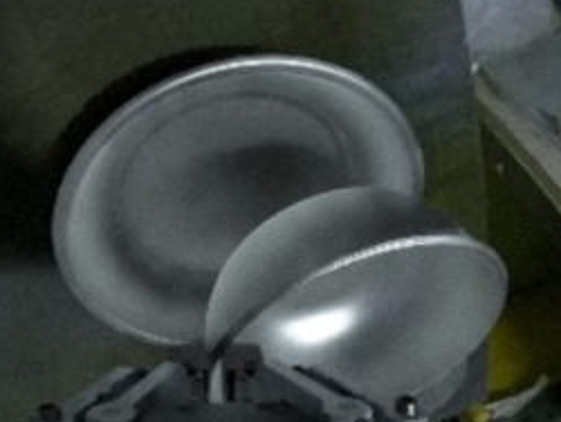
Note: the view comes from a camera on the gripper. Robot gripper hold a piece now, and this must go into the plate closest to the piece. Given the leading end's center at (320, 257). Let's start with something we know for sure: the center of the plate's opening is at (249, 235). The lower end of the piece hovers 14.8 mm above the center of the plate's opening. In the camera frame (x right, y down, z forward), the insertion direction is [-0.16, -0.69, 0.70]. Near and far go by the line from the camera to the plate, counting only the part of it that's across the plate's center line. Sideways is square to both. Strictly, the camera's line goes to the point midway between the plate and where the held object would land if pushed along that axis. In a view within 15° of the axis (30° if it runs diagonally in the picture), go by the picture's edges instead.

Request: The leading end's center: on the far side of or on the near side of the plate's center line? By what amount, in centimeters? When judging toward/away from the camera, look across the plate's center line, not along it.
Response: Far side, 1.4 cm
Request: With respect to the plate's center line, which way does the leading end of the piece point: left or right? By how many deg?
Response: Left, 1°
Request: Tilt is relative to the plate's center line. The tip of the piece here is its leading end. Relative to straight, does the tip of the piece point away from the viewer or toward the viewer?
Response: toward
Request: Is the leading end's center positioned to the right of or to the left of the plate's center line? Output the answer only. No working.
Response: Right
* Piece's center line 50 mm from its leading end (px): (363, 353)
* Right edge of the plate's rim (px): (413, 169)
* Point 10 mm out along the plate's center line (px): (254, 251)
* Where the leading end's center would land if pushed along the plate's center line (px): (310, 234)
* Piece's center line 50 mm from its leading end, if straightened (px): (360, 350)
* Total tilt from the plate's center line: 4°
